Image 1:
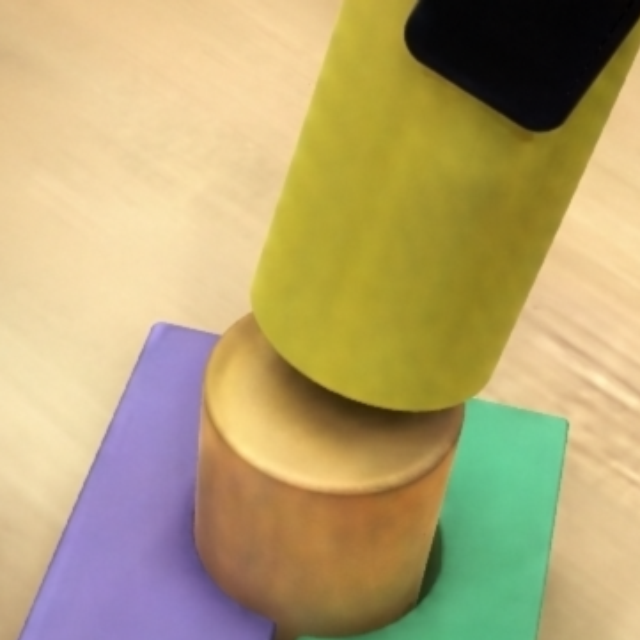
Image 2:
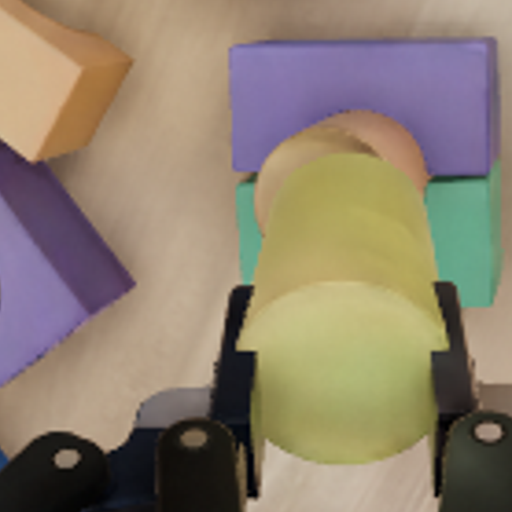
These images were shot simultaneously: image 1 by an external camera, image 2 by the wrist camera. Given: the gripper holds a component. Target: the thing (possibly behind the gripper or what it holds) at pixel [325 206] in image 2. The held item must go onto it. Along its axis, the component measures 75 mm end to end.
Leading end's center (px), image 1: (373, 325)
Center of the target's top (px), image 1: (336, 387)
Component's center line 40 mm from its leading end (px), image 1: (462, 98)
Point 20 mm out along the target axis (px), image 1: (350, 295)
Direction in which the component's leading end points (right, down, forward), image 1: [-0.31, 0.72, 0.62]
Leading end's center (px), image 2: (347, 225)
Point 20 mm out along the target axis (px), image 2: (304, 223)
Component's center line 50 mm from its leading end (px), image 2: (344, 318)
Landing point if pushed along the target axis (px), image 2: (354, 219)
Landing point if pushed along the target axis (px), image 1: (367, 357)
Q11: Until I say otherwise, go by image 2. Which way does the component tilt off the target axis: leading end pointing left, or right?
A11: Left
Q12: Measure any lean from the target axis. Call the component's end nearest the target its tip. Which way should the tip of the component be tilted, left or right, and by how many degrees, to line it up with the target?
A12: Right, 12.1 degrees
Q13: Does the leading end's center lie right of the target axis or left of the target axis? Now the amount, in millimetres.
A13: Right, 7.3 mm
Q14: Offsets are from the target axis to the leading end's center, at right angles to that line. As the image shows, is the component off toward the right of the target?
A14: Yes
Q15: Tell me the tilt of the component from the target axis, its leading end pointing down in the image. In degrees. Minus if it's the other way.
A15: -8.0
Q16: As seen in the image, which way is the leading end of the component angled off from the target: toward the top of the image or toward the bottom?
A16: top
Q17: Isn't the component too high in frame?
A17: No
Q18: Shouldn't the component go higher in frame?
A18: Yes
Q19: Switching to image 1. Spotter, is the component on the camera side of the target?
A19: No
